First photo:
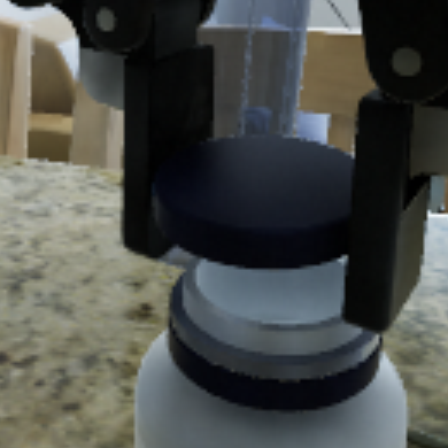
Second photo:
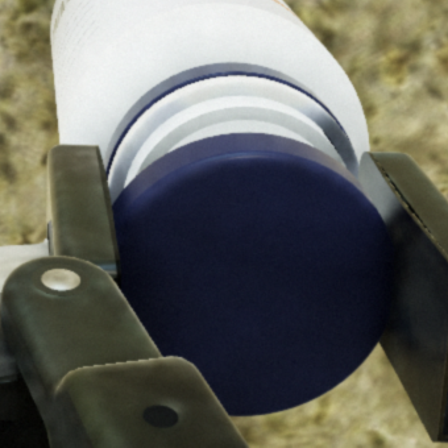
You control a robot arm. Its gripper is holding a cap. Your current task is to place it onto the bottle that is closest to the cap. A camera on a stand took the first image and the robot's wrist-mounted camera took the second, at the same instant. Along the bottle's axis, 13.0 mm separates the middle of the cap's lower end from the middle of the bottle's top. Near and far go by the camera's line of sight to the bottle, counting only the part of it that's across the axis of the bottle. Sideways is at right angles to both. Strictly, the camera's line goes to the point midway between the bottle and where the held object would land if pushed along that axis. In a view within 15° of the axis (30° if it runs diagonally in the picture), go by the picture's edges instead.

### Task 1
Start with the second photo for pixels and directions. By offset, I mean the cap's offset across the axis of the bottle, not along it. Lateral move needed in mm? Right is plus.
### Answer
2.8 mm

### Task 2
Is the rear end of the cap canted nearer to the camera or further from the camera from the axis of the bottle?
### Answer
Further

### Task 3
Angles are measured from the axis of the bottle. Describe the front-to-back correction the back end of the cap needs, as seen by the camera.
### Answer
Leaning toward the camera

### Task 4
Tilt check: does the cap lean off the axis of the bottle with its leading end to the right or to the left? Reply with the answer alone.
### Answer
Right

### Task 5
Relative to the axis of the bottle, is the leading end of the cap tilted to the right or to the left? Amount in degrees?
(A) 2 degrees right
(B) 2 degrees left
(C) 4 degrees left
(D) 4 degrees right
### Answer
A
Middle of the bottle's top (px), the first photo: [276, 278]
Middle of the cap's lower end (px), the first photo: [264, 209]
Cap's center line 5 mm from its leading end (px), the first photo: [264, 183]
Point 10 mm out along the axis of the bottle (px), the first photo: [279, 226]
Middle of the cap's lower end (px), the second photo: [239, 264]
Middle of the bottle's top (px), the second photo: [241, 216]
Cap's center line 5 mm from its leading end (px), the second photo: [246, 285]
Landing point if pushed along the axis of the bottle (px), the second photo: [222, 222]
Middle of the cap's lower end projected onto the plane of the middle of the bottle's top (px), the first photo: [260, 276]

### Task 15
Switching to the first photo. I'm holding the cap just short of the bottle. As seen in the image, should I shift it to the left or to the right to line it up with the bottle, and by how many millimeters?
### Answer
To the right, 2.8 mm

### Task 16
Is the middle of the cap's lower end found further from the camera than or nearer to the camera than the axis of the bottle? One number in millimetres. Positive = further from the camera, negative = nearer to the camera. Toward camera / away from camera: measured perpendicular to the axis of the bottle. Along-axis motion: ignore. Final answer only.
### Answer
0.1

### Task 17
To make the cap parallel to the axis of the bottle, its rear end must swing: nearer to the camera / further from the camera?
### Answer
Further

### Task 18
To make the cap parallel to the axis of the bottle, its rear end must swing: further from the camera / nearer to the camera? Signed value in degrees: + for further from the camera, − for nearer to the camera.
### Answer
4
